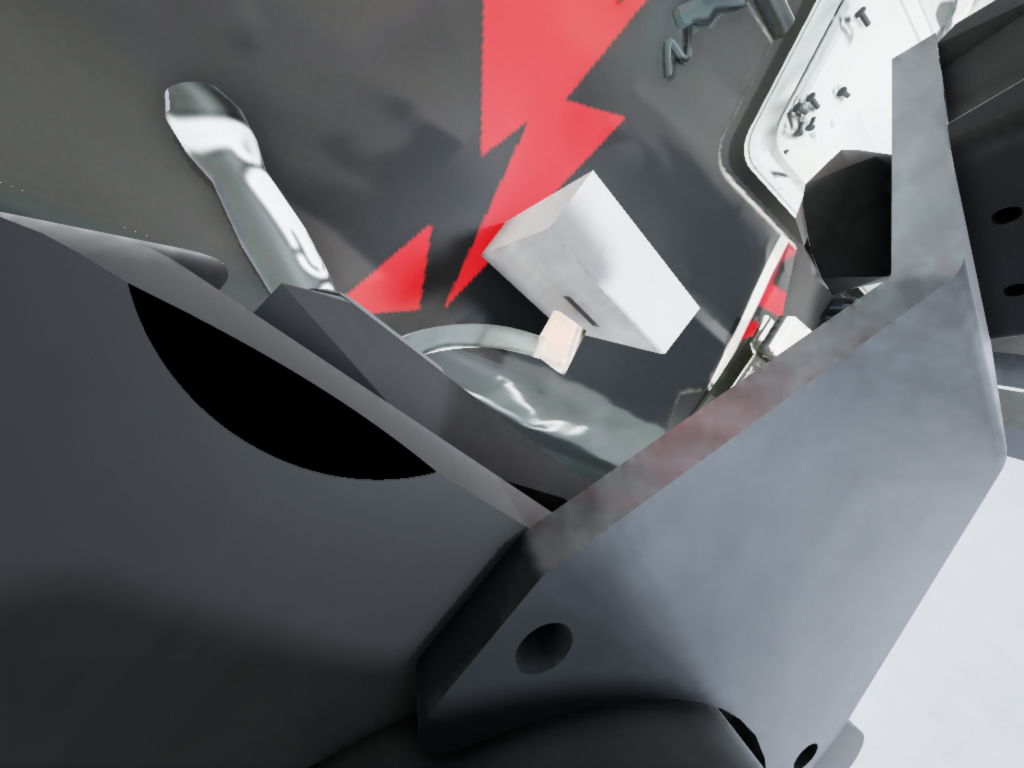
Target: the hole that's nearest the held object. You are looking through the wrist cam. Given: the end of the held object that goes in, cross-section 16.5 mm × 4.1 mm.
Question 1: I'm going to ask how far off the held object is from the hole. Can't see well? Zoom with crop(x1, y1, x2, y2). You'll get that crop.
crop(440, 260, 610, 430)
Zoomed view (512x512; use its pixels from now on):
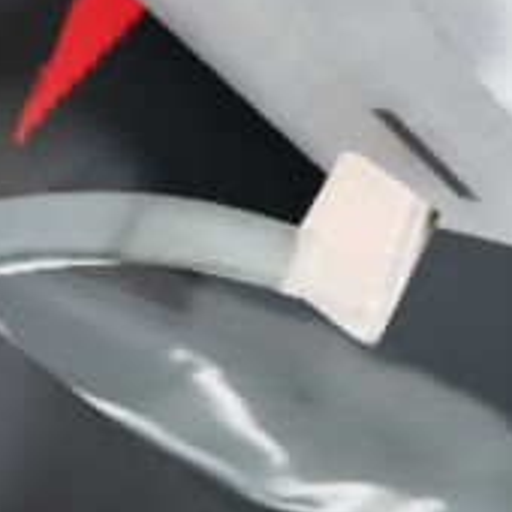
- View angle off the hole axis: 74°
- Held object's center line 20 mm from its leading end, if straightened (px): [307, 309]
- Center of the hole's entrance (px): [427, 156]
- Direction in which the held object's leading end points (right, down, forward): [0.61, -0.79, -0.01]
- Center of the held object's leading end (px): [404, 182]
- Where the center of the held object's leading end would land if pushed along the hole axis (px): [422, 159]
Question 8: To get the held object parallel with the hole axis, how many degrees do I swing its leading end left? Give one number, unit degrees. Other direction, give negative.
0
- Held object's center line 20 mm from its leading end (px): [306, 309]
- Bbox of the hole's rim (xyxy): [369, 108, 483, 203]
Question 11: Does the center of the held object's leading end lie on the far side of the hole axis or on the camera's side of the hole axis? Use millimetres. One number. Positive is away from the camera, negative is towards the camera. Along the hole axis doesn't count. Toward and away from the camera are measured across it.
+2
